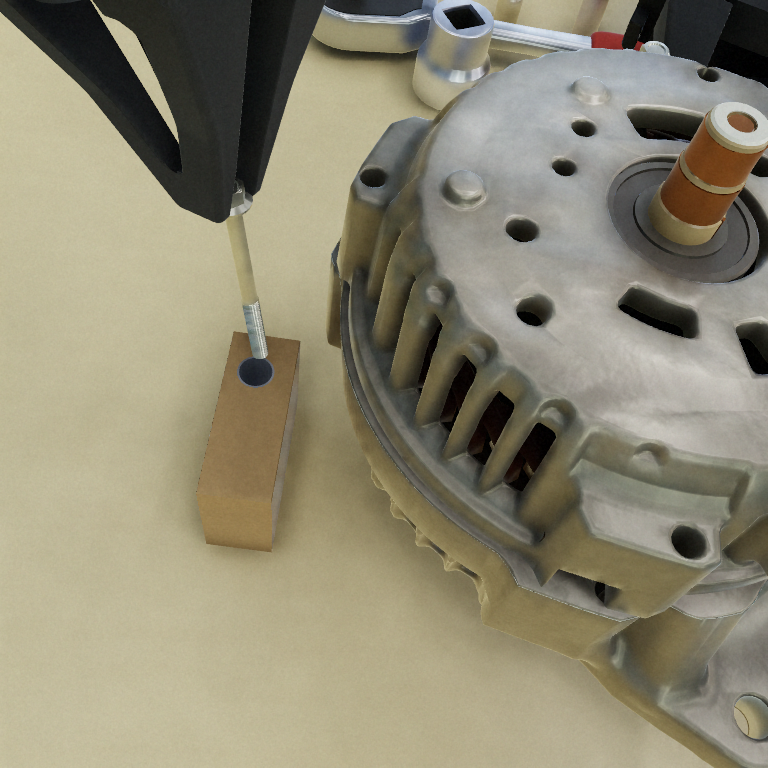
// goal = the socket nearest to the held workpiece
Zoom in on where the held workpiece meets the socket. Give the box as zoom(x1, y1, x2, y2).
zoom(240, 280, 380, 420)
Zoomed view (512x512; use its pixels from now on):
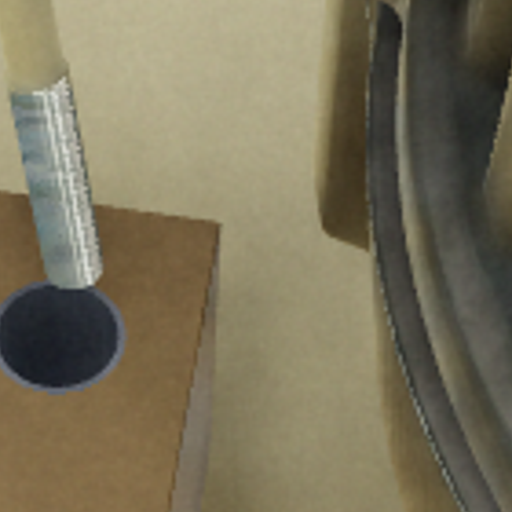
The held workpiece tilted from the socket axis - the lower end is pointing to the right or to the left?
right
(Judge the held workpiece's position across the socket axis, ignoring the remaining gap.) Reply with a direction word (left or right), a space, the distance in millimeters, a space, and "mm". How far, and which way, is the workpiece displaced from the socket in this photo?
right 1.6 mm
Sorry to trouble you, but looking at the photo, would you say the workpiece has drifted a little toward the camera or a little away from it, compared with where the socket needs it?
away
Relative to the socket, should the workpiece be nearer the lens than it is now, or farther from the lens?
Nearer
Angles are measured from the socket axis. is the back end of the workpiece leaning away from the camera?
yes
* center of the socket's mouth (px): (57, 335)
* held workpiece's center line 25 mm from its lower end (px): (35, 63)
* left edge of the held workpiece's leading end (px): (45, 273)
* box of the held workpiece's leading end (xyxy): [45, 248, 105, 294]
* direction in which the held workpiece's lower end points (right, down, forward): [0.00, 0.59, 0.81]
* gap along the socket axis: 1.4 mm
